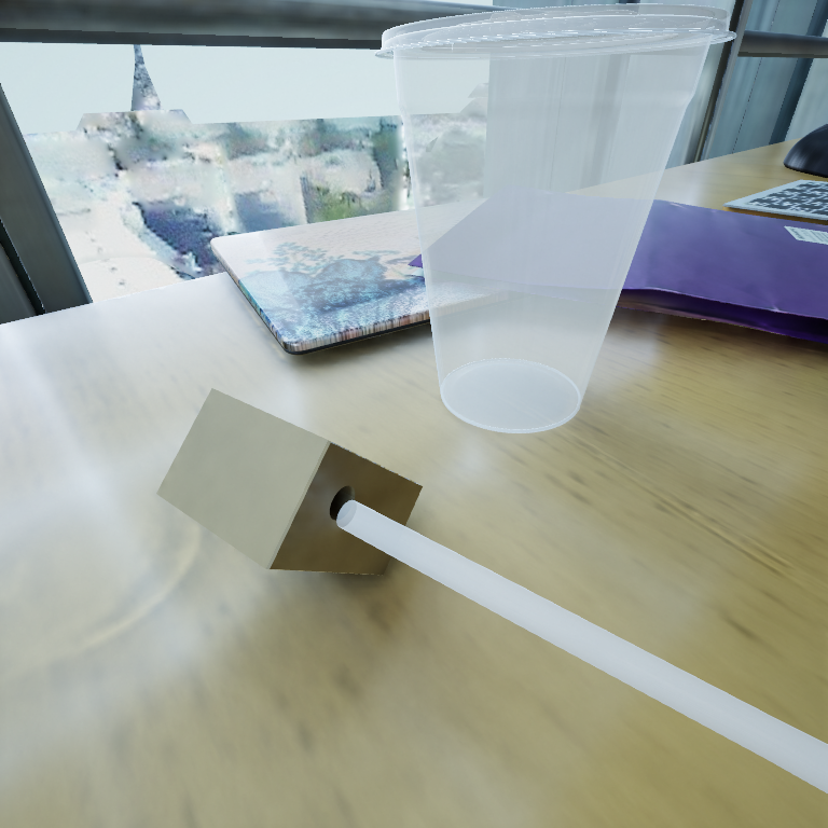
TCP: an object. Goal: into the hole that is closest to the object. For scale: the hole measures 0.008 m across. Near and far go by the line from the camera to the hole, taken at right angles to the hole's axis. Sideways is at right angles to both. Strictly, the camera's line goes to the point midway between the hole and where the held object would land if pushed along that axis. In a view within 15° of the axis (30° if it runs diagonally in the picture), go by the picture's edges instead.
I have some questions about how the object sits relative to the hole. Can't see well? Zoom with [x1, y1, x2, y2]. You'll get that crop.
[280, 440, 450, 610]
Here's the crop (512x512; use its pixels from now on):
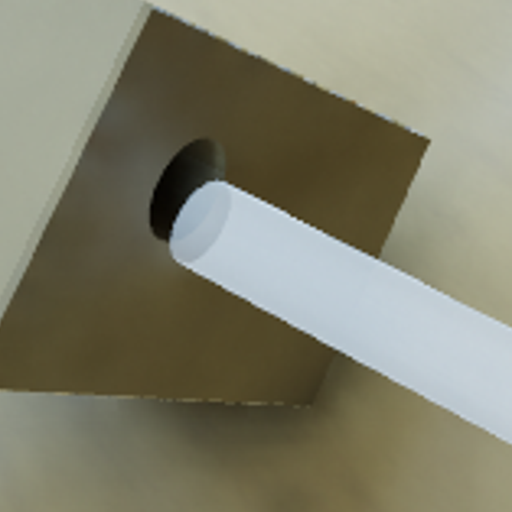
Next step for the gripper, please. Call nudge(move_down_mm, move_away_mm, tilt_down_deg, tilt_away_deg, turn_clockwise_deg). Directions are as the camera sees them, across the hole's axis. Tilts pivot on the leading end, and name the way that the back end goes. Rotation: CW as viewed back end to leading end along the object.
nudge(-1.6, -2.8, 0, 0, 0)
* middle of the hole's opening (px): (188, 189)
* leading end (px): (201, 222)
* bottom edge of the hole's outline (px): (160, 240)
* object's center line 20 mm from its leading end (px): (429, 342)
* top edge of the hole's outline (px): (216, 139)
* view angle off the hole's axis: 57.5 deg
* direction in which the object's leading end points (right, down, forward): [-0.82, -0.30, 0.49]
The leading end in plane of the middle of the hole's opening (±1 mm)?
yes
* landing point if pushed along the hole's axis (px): (196, 219)
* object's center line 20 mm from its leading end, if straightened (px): (428, 343)
